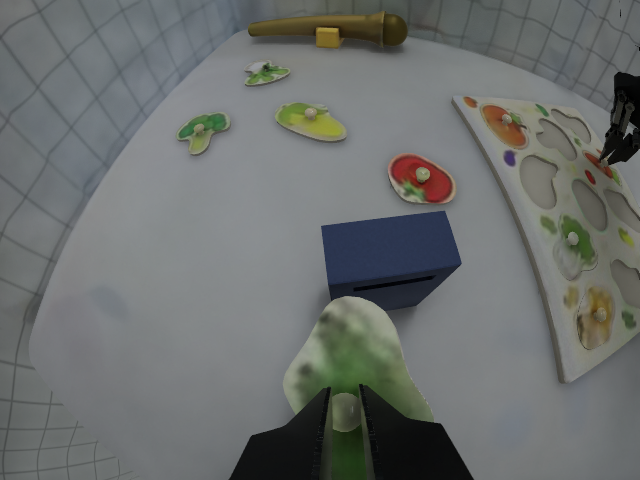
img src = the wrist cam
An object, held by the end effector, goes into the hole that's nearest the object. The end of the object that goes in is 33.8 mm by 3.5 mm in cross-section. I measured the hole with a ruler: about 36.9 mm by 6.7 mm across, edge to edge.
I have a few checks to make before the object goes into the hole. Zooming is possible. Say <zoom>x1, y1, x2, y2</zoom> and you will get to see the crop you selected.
<zoom>90, 90, 480, 480</zoom>
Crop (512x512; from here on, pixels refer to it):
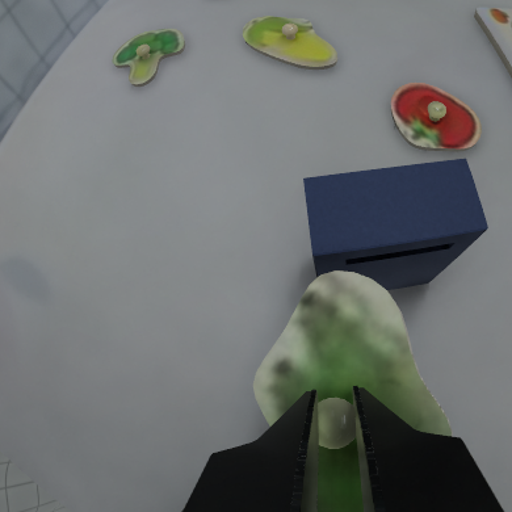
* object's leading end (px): (330, 274)
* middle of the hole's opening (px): (400, 254)
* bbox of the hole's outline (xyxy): [345, 242, 455, 264]
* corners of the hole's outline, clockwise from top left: (346, 259), (455, 242), (450, 248), (345, 264)
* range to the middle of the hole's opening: 12.1 cm
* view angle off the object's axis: 65 degrees
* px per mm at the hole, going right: 3.0
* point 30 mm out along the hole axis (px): (417, 345)
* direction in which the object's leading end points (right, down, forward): [-0.09, -0.78, 0.62]
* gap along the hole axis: 7.2 mm
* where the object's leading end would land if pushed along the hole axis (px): (327, 249)
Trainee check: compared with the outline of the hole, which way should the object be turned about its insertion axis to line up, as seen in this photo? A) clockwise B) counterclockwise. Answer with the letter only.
A
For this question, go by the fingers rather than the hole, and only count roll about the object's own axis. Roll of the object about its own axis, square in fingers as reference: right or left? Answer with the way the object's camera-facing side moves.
left
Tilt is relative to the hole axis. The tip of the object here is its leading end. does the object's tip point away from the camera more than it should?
yes
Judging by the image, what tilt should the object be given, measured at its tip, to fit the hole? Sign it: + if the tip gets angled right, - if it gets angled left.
2°
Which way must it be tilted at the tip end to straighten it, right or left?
right
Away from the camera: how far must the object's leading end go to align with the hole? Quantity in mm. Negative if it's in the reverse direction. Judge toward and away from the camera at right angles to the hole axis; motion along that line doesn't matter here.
19.2
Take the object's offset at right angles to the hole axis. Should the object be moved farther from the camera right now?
Yes
